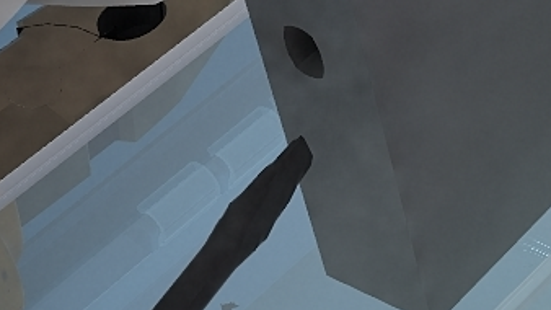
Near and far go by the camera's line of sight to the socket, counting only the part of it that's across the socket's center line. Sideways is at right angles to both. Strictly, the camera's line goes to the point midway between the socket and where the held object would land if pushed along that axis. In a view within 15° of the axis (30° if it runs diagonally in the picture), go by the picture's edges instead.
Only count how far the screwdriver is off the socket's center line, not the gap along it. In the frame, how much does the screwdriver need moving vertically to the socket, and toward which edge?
7.9 mm, toward the top edge
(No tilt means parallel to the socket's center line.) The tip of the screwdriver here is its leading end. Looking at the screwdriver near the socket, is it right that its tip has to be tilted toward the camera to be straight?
No
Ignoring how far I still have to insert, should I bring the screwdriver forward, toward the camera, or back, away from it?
I should bring it forward.
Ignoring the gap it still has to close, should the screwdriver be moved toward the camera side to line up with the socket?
Yes
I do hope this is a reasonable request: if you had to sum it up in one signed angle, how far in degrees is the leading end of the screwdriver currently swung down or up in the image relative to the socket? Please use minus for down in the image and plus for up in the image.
+9°
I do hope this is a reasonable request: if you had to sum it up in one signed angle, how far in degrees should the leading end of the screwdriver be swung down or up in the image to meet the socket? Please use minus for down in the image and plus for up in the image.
-9°
